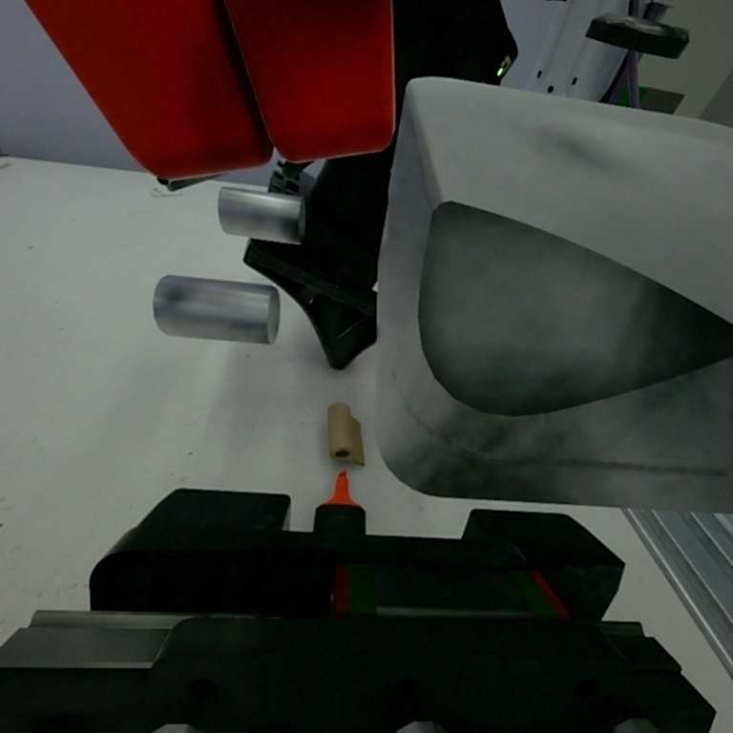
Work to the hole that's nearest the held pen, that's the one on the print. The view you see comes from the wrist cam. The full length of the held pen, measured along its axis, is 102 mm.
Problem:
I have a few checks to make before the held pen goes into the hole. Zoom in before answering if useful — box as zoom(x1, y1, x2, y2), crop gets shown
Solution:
zoom(290, 440, 390, 540)
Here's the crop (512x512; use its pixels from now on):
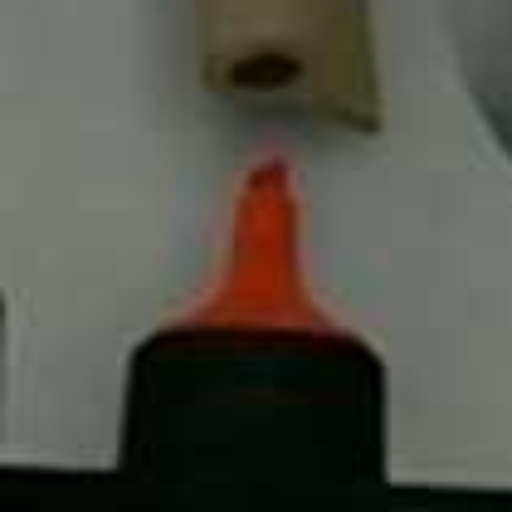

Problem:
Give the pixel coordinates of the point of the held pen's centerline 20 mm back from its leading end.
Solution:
(262, 309)

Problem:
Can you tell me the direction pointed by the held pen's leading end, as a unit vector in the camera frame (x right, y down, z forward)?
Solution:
[-0.02, -0.53, 0.85]

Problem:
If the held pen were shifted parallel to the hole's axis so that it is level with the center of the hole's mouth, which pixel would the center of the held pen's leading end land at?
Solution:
(264, 79)

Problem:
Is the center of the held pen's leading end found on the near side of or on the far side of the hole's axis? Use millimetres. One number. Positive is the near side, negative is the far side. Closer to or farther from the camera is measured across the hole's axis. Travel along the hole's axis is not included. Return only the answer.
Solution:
-1.7

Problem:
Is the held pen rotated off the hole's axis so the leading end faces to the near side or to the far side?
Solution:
Far side
